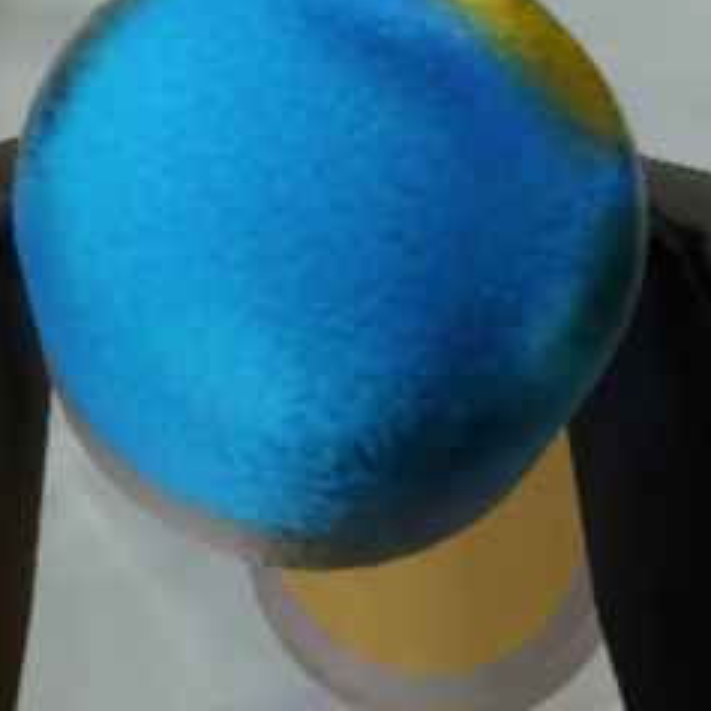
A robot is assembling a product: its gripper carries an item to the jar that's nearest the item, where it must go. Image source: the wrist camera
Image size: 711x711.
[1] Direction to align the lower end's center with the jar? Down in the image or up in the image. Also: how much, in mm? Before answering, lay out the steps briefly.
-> Lower end at (309, 300), jar at (423, 503)
Gap along the axis ≈ 20.5 mm
Pushed straight on, it lands at (341, 360)
Its miss has a component of 144.7 px up in the image
Scale that way ≈ 13.8 px/mm
Offset = 144.7 / 13.8 = 10.5 mm
Answer: down, 10.5 mm

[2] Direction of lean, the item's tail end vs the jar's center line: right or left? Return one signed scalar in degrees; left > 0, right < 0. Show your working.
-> Lower end at (309, 300)
10 mm back along its center line: (321, 235)
If it were straight, that would be at (288, 260)
The difference has a component of 32.8 px right
At about 17.72 px/mm, that's 32.8 / 17.72 = 1.9 mm
Its tail end leans asin(1.9 / 10) = 11° that way, so its lower end points left
Answer: -11

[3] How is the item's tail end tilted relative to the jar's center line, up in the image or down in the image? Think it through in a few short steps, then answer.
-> Lower end at (309, 300)
10 mm back along its center line: (321, 235)
If it were straight, that would be at (288, 260)
The difference has a component of 25.3 px up in the image
At about 17.3 px/mm, that's 25.3 / 17.3 = 1.5 mm
Its tail end leans asin(1.5 / 10) = 9° that way, so its lower end points down in the image
Answer: up

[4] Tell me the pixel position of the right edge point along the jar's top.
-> (618, 500)

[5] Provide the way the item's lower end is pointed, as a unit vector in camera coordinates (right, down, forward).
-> [-0.02, 0.48, 0.88]
